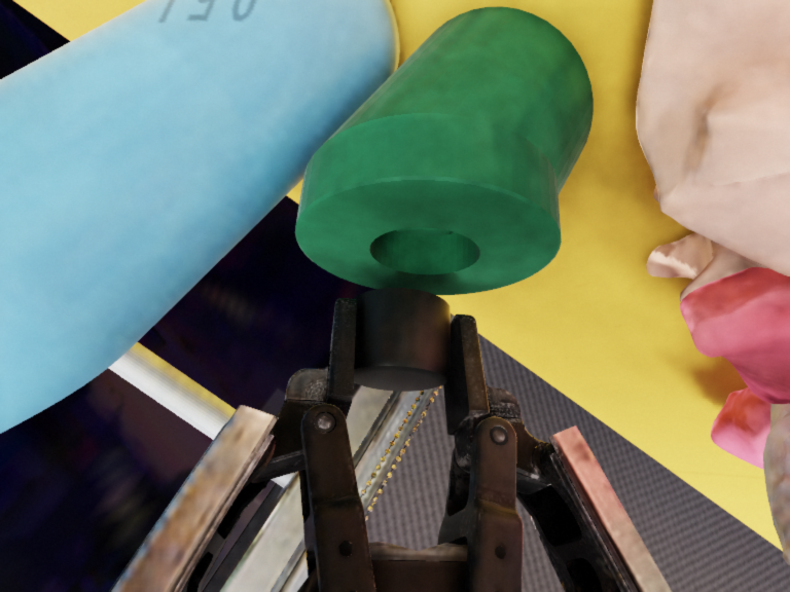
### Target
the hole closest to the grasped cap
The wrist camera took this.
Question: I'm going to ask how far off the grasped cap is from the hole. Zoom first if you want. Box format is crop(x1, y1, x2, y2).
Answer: crop(280, 190, 500, 410)
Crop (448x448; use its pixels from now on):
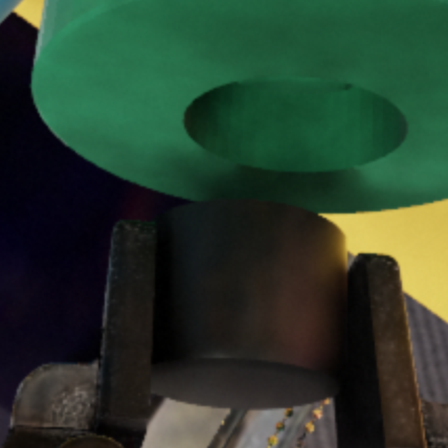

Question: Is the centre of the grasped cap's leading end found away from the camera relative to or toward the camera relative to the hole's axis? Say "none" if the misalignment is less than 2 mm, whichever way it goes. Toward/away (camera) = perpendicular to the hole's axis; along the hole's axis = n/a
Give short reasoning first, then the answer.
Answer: Leading end at x=244, y=242, hole at x=294, y=130
Gap along the axis ≈ 15.6 mm
Pushed straight in, it lands at x=250, y=164
Its miss has a component of 36.8 px away from the camera
Scale that way ≈ 2.21 px/mm
Offset = 36.8 / 2.21 = 16.7 mm
Answer: away

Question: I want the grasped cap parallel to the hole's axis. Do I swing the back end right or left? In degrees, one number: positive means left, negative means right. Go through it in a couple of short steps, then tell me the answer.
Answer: Leading end at x=244, y=242
20 mm back along its center line: x=240, y=347
If it were straight, that would be at x=237, y=349
The difference has a component of 2.6 px right
At about 5.66 px/mm, that's 2.6 / 5.66 = 0.5 mm
Its back end leans asin(0.5 / 20) = 1° that way, so its leading end points left
Answer: +1

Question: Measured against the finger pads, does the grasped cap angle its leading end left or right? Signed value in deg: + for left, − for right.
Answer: 0
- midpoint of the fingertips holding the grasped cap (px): x=245, y=259
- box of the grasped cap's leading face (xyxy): [143, 199, 346, 276]
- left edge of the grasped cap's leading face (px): x=144, y=238
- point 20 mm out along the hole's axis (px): x=288, y=240
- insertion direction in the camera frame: [0.07, -0.94, 0.32]
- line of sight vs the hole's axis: 65°
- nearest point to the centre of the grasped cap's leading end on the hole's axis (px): x=290, y=215
